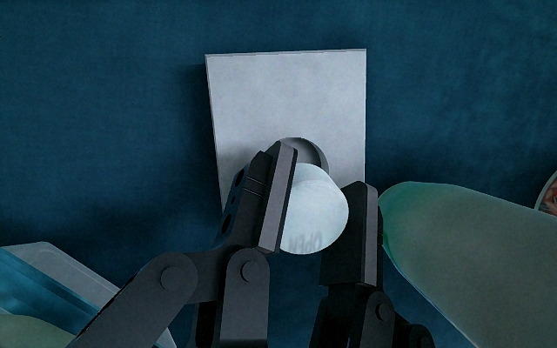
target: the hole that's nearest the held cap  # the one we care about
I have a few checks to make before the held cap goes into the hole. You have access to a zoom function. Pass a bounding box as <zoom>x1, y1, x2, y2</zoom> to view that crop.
<zoom>200, 140, 360, 300</zoom>
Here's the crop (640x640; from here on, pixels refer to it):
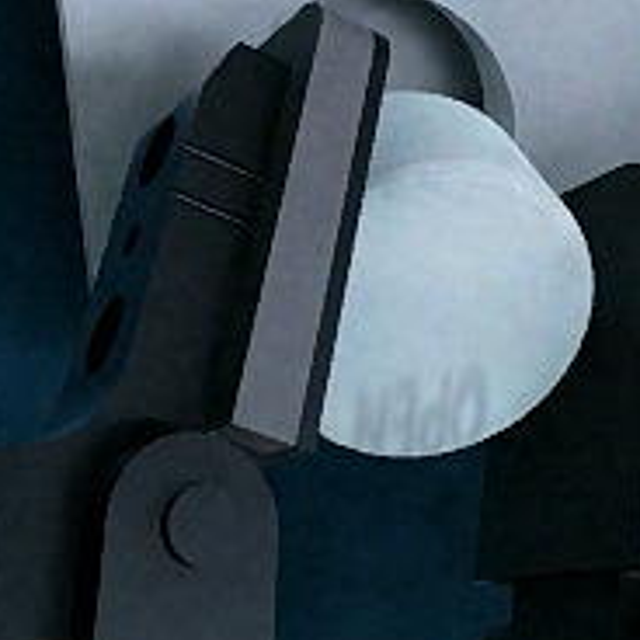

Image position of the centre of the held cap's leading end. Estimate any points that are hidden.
[387, 234]

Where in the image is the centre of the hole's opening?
[367, 144]

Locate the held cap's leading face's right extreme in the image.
[533, 224]

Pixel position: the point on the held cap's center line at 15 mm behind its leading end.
[431, 313]

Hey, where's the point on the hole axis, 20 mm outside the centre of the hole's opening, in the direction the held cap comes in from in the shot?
[420, 197]

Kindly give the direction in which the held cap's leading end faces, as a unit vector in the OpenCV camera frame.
[-0.20, -0.39, 0.90]

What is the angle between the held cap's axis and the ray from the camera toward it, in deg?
31.9°

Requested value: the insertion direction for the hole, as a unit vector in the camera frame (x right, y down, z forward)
[-0.20, -0.24, 0.95]

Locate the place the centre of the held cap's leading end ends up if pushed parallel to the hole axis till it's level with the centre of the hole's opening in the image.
[358, 198]

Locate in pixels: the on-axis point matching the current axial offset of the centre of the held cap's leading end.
[397, 174]

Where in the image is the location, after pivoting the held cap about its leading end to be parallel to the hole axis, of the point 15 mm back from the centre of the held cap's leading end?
[432, 288]

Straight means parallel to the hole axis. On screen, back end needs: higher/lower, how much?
Higher, 9.3°

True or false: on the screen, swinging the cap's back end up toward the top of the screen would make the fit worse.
False

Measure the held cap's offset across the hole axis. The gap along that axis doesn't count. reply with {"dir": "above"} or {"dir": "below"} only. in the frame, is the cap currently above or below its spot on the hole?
{"dir": "below"}

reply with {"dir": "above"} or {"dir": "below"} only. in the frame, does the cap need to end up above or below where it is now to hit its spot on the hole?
{"dir": "above"}
